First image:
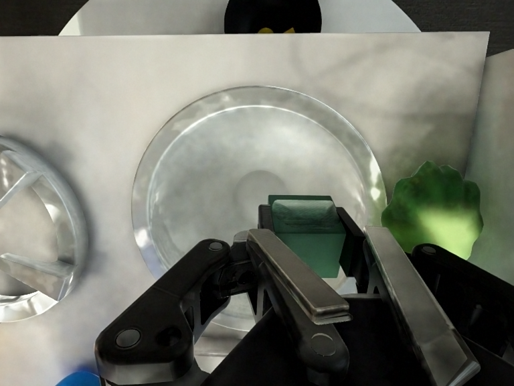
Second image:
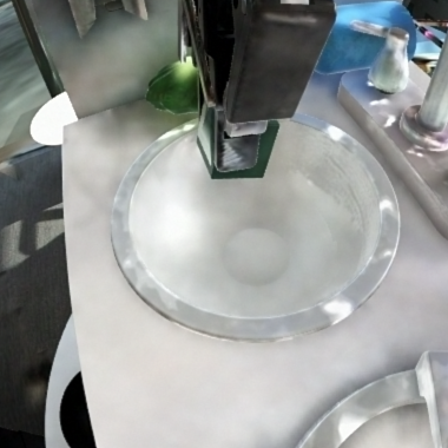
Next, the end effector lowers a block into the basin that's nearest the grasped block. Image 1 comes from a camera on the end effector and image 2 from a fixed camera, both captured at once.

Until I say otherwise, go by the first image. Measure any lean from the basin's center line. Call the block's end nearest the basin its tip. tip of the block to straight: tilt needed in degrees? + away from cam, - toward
+17.3°
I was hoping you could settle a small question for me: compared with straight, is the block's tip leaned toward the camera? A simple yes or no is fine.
Yes
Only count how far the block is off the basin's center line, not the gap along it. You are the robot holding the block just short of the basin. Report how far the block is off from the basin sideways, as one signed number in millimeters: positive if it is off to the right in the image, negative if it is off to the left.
+26.0 mm
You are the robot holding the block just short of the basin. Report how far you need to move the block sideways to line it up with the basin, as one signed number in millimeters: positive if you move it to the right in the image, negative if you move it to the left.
-26.0 mm
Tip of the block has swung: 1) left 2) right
1
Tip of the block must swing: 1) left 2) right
2
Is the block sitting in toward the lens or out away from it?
in
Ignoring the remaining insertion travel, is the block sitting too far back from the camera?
No.
